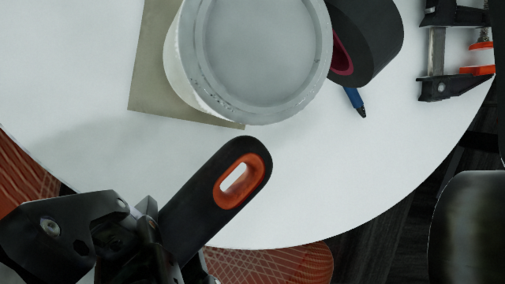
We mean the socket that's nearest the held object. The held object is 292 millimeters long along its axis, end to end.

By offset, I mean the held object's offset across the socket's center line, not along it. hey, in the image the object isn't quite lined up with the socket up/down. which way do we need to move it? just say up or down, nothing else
up
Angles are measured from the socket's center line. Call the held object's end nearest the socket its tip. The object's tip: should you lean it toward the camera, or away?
toward
